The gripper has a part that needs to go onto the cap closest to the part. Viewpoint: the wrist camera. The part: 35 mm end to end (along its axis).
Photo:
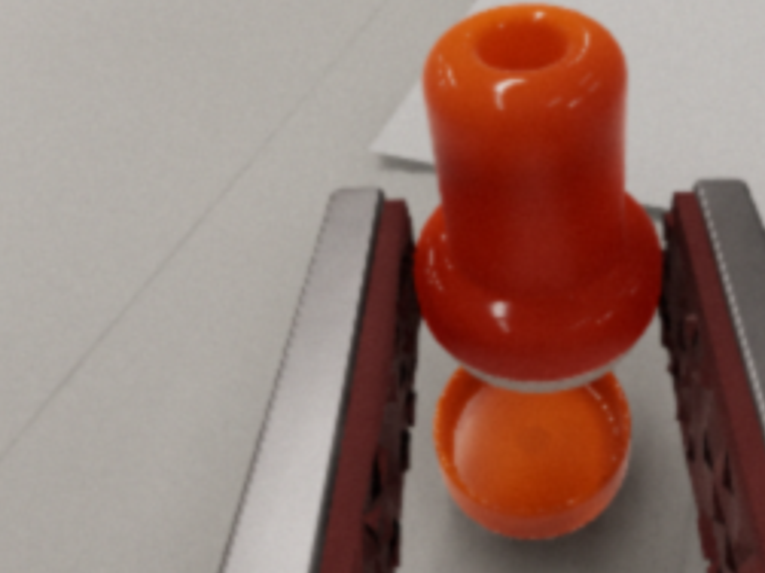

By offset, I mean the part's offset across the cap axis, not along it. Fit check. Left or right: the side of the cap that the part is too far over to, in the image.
Right
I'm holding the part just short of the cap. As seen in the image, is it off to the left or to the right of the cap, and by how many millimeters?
To the right, 2.0 mm
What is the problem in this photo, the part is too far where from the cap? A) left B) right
B
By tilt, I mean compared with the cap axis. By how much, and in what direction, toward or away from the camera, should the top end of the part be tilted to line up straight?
2° toward the camera
